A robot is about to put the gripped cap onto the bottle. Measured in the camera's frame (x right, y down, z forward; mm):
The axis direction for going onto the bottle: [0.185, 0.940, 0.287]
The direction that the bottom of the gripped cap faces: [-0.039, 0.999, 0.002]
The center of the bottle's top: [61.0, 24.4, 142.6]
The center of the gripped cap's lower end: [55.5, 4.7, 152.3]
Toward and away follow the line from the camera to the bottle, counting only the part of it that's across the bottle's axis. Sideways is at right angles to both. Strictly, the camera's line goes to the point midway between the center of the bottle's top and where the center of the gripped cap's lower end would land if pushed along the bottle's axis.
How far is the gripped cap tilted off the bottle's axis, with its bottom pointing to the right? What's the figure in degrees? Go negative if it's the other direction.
-6
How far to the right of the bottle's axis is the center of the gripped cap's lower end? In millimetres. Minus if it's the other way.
-7.2
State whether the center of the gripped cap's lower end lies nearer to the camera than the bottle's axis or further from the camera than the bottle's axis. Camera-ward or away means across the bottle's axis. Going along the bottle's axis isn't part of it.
further
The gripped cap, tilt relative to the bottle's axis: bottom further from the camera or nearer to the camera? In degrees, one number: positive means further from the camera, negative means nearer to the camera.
-20
